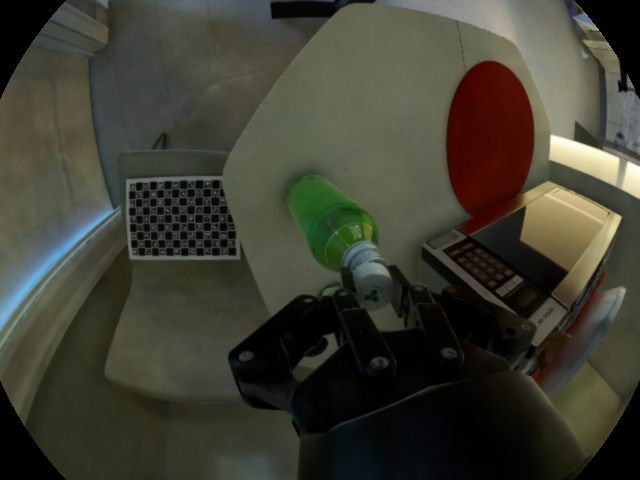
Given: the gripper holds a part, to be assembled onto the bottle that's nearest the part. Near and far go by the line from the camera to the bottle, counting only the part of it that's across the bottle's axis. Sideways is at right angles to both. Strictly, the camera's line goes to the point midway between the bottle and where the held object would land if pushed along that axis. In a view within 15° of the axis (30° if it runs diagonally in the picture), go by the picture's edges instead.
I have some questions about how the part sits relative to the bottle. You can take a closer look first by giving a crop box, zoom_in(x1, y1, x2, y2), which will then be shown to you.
zoom_in(320, 230, 420, 330)
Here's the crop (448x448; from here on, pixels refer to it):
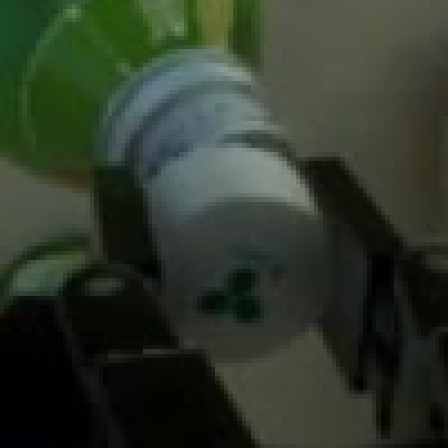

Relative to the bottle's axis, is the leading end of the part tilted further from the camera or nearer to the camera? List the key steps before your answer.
Leading end at (220, 227)
10 mm back along its center line: (231, 260)
If it were straight, that would be at (248, 265)
The difference has a component of 12.3 px nearer to the camera
At about 4.39 px/mm, that's 12.3 / 4.39 = 2.8 mm
Its back end leans asin(2.8 / 10) = 16° that way, so its leading end points further from the camera
Answer: further

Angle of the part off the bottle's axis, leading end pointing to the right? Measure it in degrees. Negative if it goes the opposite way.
9

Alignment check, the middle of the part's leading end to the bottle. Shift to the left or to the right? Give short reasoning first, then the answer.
Leading end at (220, 227), bottle at (235, 196)
Gap along the axis ≈ 4.8 mm
Pushed straight on, it lands at (208, 210)
Its miss has a component of 30.2 px to the left
Scale that way ≈ 6.19 px/mm
Offset = 30.2 / 6.19 = 4.9 mm
Answer: right
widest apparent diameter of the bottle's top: 154 px
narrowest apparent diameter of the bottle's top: 107 px
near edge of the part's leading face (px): (172, 157)
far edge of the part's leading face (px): (265, 291)
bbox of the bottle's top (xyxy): [166, 130, 302, 258]
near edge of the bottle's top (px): (201, 151)
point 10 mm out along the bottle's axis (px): (263, 231)
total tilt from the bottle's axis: 19°
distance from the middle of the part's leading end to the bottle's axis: 5.1 mm
